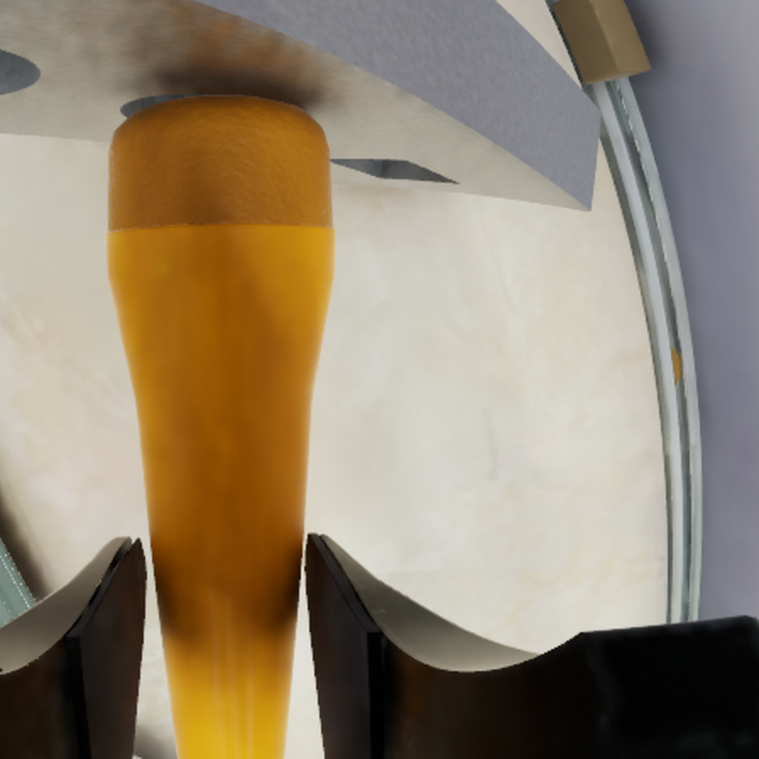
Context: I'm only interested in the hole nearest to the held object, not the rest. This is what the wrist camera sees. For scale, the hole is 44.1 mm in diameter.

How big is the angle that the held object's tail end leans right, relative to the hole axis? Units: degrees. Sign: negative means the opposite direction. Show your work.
Leading end at (217, 104)
50 mm back along its center line: (222, 342)
If it were straight, that would be at (196, 341)
The difference has a component of 26.5 px right
At about 4.83 px/mm, that's 26.5 / 4.83 = 5.5 mm
Its tail end leans asin(5.5 / 50) = 6° that way, so its leading end points left
Final answer: 6

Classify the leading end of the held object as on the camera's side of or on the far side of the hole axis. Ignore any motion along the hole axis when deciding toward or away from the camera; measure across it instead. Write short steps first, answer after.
Leading end at (217, 104), hole at (218, 117)
Gap along the axis ≈ 1.1 mm
Pushed straight in, it lands at (218, 99)
Its miss has a component of 17.5 px towards the camera
Scale that way ≈ 0.98 px/mm
Offset = 17.5 / 0.98 = 17.9 mm
Final answer: camera's side

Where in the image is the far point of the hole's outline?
(216, 134)

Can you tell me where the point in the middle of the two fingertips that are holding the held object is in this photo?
(227, 533)

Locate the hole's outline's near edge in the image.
(220, 95)

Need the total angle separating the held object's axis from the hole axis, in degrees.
6°
